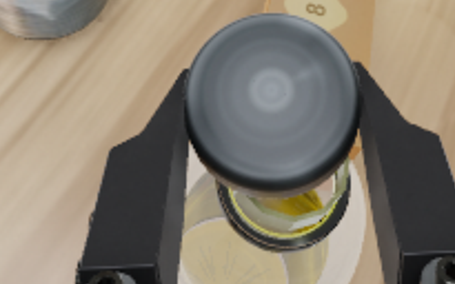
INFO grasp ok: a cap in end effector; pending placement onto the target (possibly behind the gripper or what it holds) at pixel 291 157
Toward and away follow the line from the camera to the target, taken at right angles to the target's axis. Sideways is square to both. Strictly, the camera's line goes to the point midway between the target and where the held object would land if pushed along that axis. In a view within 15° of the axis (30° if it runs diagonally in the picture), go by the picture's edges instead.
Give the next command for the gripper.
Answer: Swing the cap's top 6.7° right and 10.0° farther from the camera, pivoting on its lower end. Move the cap 9.9 mm right and 8.2 mm farther from the camera. Then guide it straight on.
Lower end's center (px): (272, 108)
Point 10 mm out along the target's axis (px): (298, 145)
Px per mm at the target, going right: 3.5
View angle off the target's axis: 21.7°
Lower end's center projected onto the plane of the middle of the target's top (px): (249, 167)
